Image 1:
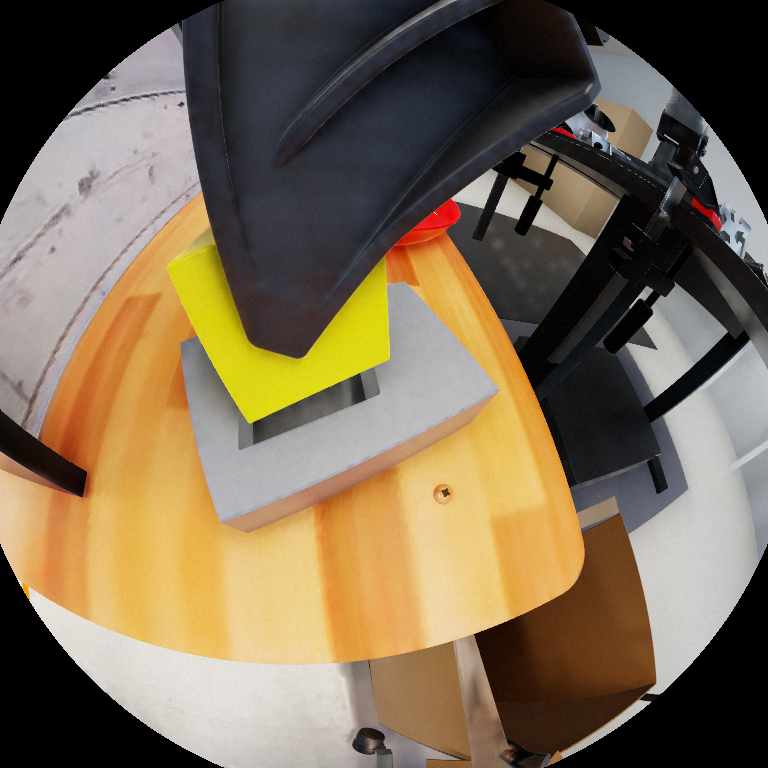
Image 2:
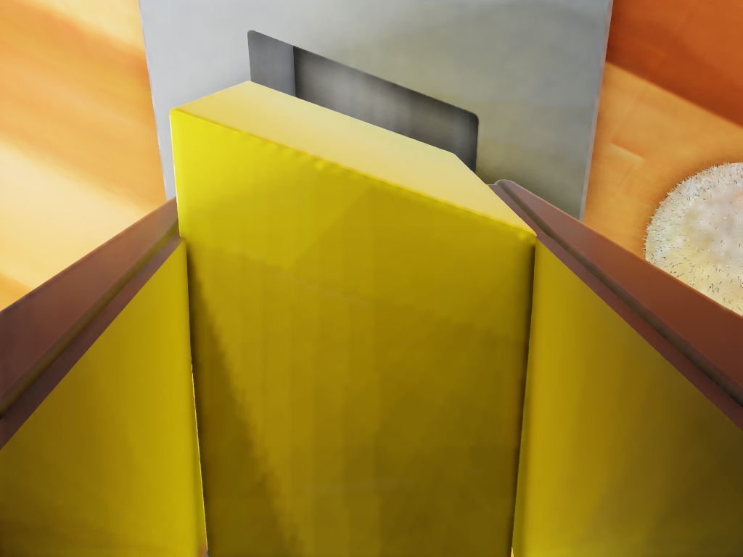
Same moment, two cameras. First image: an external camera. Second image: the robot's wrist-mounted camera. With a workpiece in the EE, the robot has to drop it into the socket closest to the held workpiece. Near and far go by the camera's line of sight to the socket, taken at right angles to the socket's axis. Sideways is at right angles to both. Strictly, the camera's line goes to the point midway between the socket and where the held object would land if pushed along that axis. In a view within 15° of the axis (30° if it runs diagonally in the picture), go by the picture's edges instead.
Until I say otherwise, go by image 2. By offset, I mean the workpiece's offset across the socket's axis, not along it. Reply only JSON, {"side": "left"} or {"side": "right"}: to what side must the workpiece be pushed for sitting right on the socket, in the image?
{"side": "left"}
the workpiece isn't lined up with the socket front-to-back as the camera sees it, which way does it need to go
forward, toward the camera
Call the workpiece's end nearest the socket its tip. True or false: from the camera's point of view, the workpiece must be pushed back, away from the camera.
False
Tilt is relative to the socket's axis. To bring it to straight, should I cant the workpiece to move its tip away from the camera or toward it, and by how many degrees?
Tip toward the camera, 13°
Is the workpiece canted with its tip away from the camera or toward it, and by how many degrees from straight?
Tip away from the camera, 13°
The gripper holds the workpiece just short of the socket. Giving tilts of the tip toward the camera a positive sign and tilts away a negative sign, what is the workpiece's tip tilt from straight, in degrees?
-13°
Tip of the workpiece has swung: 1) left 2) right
1
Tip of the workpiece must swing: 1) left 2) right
2
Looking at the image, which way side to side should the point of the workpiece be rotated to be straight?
Right
